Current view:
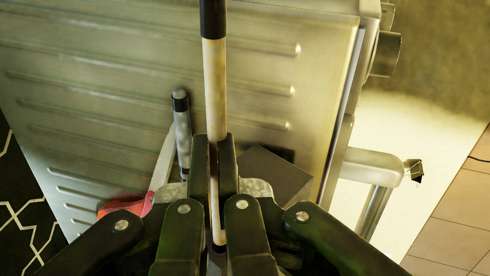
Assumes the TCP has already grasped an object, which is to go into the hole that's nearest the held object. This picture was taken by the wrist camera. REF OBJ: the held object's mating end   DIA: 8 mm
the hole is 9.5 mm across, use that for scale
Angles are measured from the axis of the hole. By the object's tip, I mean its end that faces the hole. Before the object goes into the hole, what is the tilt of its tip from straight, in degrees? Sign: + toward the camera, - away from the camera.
+2°
